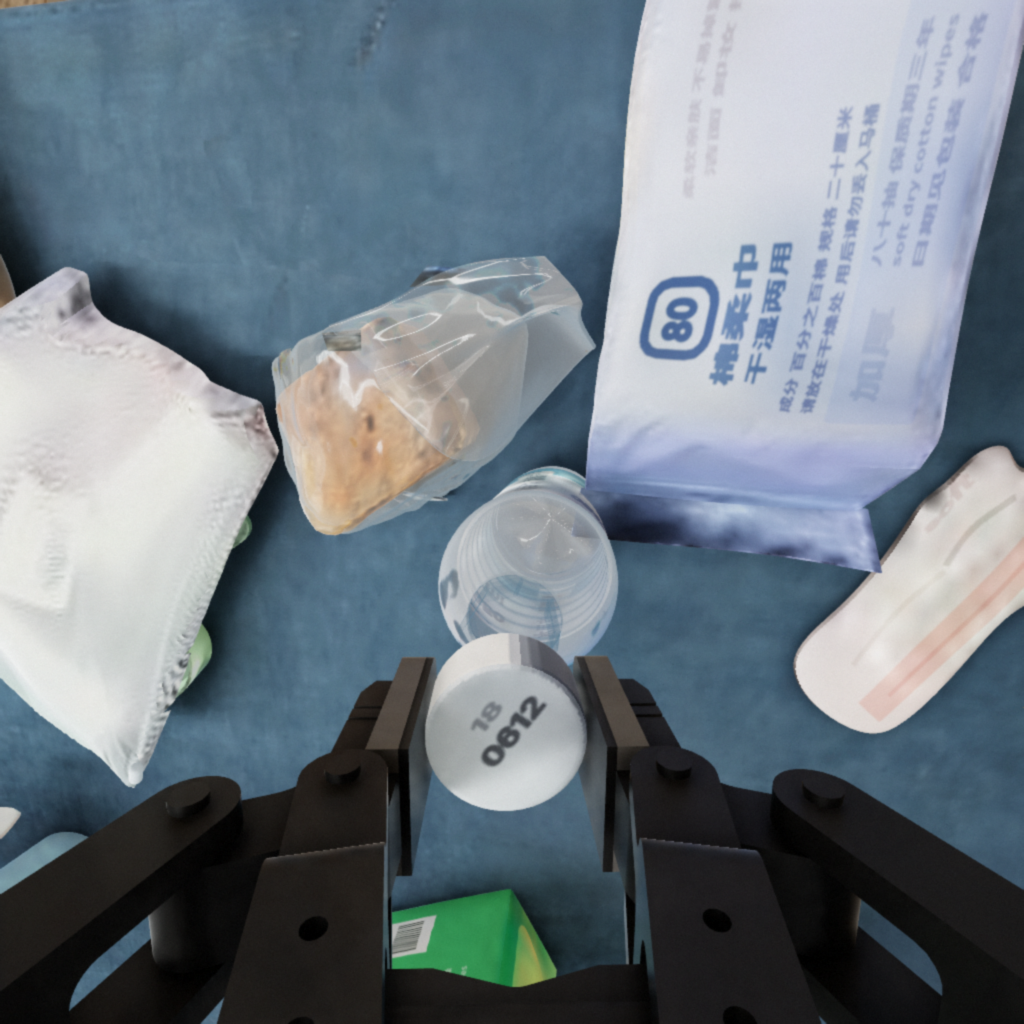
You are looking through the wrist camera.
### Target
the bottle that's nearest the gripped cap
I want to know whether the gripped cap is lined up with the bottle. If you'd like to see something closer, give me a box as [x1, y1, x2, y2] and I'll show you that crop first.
[360, 580, 610, 830]
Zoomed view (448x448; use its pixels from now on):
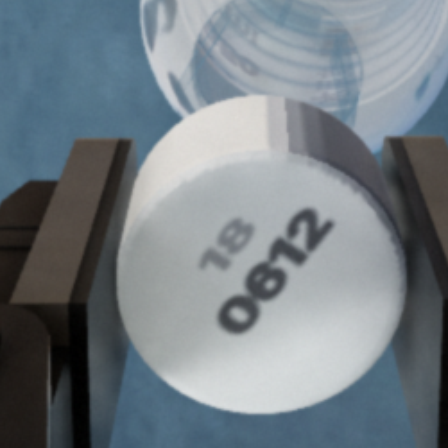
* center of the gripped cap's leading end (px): (260, 212)
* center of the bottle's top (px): (263, 108)
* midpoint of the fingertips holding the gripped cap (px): (260, 237)
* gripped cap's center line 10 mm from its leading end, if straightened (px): (246, 258)
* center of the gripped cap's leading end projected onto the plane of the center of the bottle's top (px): (283, 135)
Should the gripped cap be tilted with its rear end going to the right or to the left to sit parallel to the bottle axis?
left
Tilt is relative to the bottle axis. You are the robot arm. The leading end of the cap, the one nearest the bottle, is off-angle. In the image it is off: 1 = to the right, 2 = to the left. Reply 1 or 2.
2
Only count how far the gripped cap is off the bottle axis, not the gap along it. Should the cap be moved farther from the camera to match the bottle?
No
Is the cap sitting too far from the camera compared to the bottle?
Yes
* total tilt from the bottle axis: 9°
